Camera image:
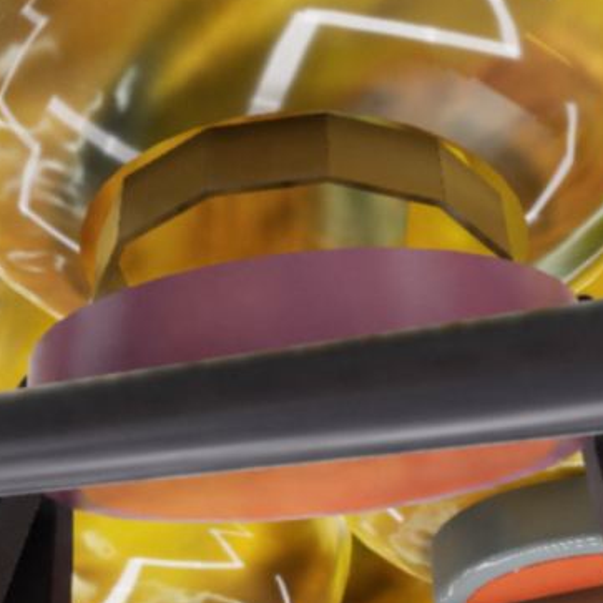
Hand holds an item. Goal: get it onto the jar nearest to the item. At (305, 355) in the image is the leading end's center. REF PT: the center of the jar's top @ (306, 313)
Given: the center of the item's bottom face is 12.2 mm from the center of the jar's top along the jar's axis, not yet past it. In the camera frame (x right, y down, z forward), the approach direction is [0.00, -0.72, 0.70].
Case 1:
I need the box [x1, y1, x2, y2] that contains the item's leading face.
[28, 246, 581, 427]
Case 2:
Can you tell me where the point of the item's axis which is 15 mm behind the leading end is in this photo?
(318, 471)
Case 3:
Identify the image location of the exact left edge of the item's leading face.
(34, 382)
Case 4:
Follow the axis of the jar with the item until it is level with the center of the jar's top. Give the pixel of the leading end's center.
(303, 278)
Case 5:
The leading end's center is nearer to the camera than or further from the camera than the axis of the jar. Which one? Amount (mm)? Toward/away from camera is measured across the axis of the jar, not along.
nearer, 8.8 mm
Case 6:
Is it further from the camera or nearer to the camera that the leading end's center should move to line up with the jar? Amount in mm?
further, 8.8 mm
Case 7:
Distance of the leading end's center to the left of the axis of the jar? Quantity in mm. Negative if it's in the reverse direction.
0.3
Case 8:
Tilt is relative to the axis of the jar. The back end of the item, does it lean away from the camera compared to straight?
Yes
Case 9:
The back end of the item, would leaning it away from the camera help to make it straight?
No
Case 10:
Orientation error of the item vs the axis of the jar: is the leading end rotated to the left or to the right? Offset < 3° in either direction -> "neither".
left
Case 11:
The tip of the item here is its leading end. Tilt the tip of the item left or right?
Right
